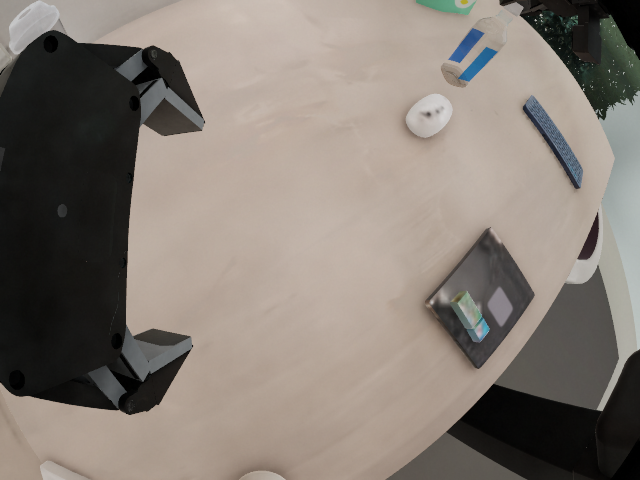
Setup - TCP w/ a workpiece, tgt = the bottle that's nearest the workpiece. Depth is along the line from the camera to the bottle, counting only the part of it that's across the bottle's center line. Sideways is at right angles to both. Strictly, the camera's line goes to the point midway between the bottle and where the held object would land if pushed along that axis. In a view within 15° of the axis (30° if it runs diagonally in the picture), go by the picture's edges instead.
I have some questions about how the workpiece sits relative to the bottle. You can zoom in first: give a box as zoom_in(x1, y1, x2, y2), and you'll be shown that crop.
zoom_in(450, 0, 550, 100)
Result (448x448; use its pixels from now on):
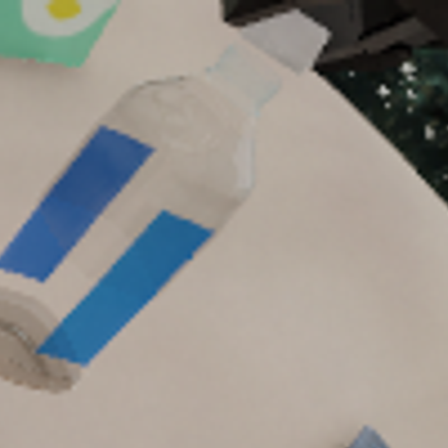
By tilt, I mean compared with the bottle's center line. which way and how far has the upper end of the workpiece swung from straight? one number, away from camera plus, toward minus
+11°
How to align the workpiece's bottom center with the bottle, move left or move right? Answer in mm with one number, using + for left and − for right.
+1.3
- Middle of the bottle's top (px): [254, 66]
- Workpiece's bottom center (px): [269, 55]
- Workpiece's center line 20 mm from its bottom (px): [291, 18]
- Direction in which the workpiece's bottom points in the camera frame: [-0.18, 0.43, 0.88]
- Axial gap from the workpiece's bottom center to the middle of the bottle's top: 8.8 mm
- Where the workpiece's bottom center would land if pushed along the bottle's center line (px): [257, 68]
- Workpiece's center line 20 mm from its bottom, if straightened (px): [297, 23]
